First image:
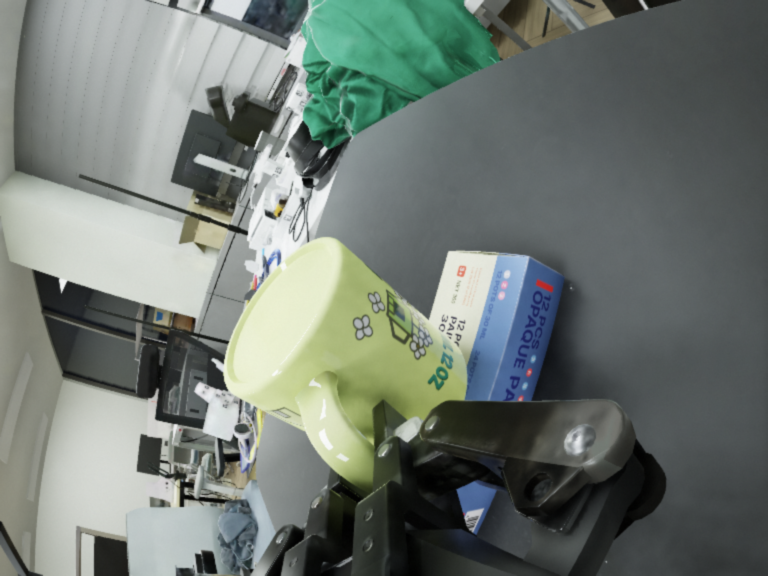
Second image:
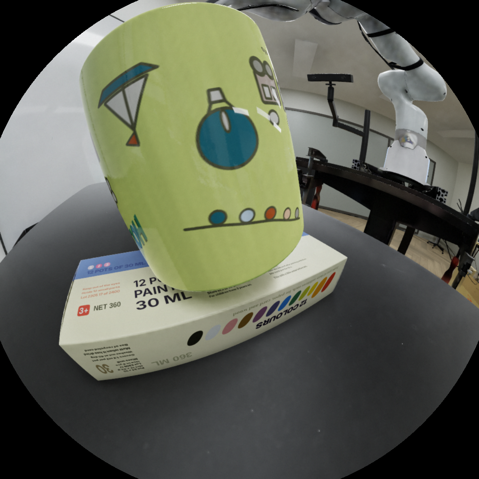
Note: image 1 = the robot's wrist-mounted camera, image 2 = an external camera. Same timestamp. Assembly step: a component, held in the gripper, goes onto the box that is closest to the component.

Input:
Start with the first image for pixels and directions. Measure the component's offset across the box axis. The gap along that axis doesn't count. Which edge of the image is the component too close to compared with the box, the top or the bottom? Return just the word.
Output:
top
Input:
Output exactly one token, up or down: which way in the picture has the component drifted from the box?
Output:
up
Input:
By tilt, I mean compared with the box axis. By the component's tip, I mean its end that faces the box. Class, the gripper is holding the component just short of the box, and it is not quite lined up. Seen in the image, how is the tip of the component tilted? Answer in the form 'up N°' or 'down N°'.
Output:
down 18°
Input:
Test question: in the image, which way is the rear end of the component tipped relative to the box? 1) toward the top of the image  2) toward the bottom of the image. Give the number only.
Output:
1
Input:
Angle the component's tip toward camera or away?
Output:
toward
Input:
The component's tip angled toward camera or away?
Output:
away
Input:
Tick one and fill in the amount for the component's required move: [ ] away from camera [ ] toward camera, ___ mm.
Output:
Toward camera, 3 mm
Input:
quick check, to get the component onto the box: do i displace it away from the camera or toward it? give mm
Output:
toward the camera, 3 mm
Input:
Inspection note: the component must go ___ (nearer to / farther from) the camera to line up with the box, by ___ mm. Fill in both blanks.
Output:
Nearer to, 3 mm
